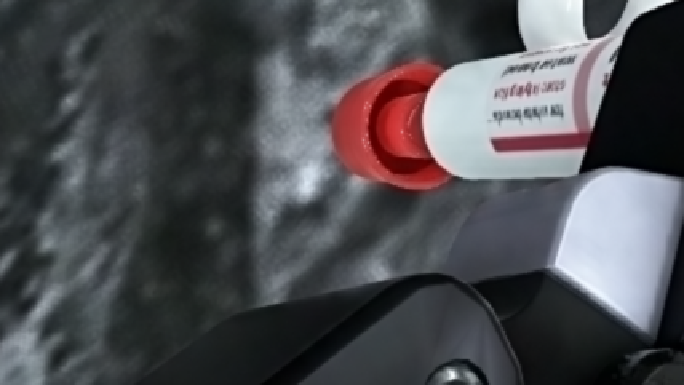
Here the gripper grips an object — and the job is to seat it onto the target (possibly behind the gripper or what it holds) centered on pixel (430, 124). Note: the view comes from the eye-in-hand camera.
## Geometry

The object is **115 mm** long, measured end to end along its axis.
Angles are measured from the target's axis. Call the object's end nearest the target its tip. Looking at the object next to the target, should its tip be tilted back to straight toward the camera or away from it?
Its tip should be tilted back away from the camera.
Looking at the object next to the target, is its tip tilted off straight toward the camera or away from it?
Its tip is tilted off toward the camera.
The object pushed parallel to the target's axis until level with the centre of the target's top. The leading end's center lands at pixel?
(466, 120)
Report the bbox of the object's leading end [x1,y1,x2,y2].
[420, 62, 518, 179]
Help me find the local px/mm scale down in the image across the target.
6.9
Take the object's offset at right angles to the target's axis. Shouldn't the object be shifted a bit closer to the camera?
Yes
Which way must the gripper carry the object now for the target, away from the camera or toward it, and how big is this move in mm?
Toward the camera, 6 mm.
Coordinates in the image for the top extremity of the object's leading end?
(467, 62)
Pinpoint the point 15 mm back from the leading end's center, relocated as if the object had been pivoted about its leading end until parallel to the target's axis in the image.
(506, 117)
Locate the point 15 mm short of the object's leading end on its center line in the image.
(523, 115)
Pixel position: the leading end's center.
(470, 120)
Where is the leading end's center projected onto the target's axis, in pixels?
(434, 124)
